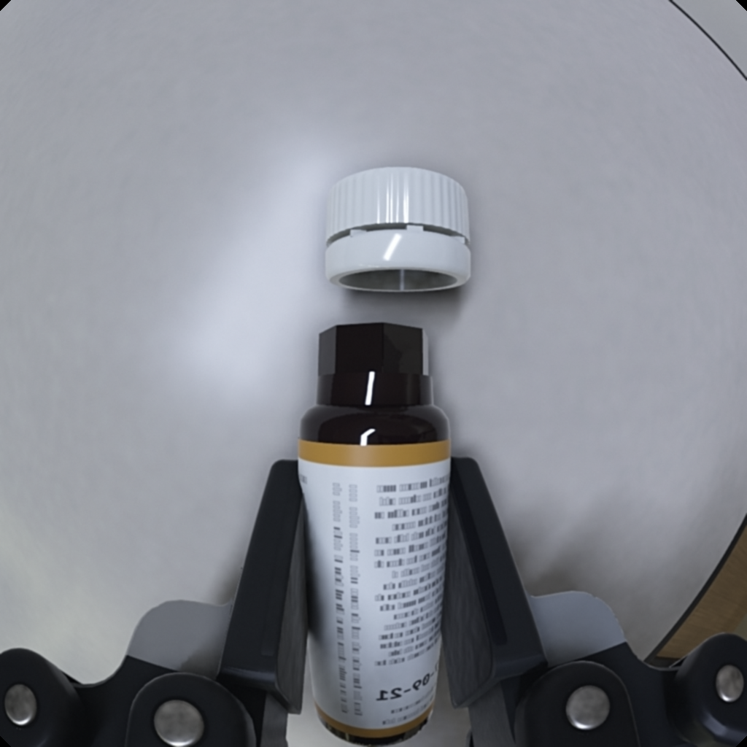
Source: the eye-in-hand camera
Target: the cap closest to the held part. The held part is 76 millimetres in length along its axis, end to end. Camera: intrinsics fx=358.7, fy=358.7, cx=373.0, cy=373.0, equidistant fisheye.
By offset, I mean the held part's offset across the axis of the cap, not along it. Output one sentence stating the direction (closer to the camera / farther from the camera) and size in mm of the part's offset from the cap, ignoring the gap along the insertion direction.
The part is 3 mm farther from the camera.

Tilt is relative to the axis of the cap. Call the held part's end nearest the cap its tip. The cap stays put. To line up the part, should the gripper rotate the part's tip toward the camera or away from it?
Rotate the tip 10° toward the camera.

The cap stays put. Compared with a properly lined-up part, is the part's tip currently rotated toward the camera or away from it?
The tip is rotated 10° away from the camera.
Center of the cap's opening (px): [398, 281]
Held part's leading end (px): [374, 334]
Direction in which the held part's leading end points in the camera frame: [0.00, -1.00, 0.10]
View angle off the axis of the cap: 80 degrees
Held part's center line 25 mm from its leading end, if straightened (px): [374, 481]
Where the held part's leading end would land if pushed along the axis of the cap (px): [374, 284]
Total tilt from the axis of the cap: 10 degrees
